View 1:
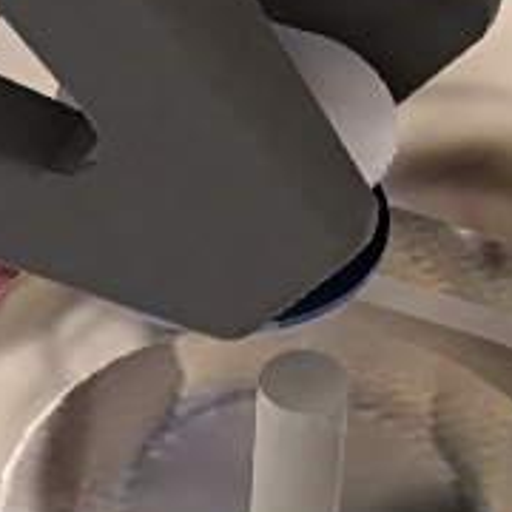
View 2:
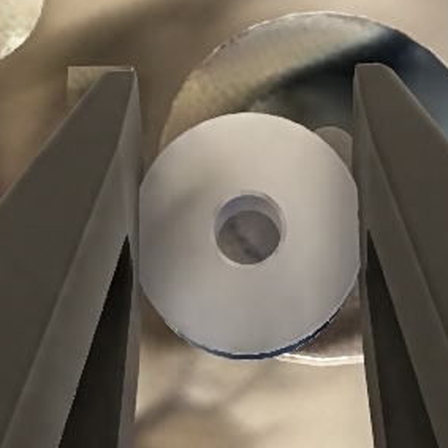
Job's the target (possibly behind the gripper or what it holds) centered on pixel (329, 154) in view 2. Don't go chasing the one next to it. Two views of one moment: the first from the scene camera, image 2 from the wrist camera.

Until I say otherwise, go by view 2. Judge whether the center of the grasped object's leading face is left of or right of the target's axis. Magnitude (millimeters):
left, 7.9 mm
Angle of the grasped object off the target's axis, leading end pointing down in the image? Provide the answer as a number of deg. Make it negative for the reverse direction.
-0.2
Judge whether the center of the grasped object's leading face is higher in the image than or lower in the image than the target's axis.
lower
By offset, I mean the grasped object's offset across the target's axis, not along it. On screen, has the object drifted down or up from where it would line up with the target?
Down
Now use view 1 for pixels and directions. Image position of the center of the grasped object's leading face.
(223, 220)
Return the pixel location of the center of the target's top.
(304, 380)
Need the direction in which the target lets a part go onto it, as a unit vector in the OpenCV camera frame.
[-0.16, 0.72, 0.67]
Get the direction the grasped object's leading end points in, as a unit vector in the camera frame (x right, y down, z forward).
[-0.16, 0.72, 0.67]
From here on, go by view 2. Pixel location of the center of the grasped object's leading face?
(249, 242)
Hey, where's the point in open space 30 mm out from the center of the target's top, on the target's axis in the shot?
(345, 77)
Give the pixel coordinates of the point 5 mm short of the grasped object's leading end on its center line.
(248, 235)
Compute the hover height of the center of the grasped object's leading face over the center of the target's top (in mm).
3.4 mm
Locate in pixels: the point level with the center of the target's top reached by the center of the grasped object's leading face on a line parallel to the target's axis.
(249, 248)
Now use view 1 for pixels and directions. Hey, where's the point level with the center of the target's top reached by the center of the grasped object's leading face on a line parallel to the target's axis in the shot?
(221, 259)
